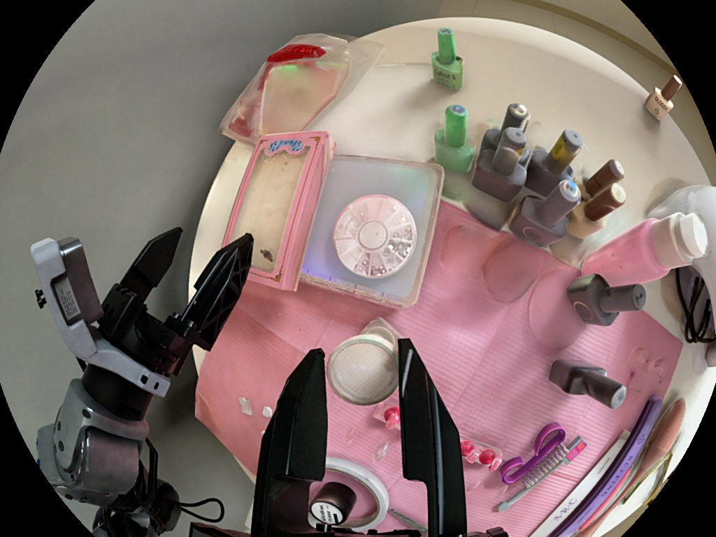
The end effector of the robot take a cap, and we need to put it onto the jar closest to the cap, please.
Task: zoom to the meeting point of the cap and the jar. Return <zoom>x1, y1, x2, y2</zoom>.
<zoom>310, 270, 470, 430</zoom>
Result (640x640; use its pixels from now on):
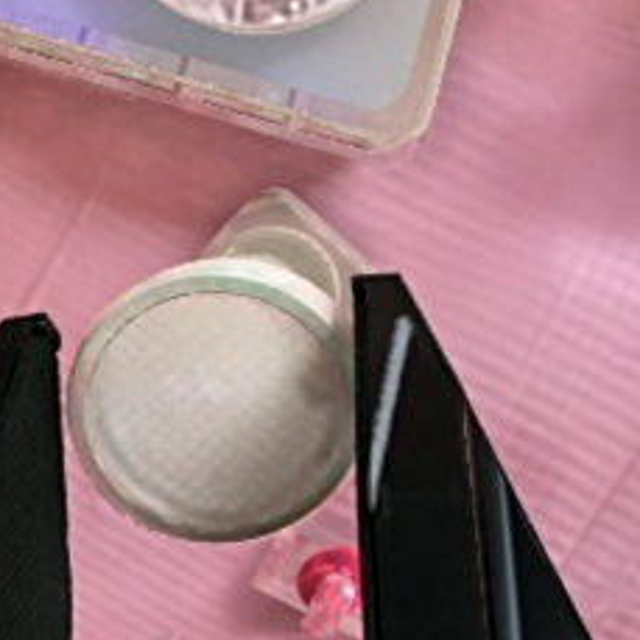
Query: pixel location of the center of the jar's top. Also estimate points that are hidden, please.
(265, 296)
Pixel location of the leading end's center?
(223, 396)
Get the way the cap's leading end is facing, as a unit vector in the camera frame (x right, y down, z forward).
[0.19, 0.09, 0.98]
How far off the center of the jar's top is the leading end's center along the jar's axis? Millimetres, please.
Unclear when looking along the axis: probably 76 to 96 mm. A look from the side would help.
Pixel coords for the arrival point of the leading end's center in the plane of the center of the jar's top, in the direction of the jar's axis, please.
(334, 289)
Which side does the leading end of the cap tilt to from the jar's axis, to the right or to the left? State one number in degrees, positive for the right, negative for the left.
-5
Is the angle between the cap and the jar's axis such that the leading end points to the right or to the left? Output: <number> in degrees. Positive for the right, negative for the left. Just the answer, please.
-5
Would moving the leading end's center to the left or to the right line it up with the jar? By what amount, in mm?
12.6 mm left
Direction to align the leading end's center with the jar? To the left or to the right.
Left
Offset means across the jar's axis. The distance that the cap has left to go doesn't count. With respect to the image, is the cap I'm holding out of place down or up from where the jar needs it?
up
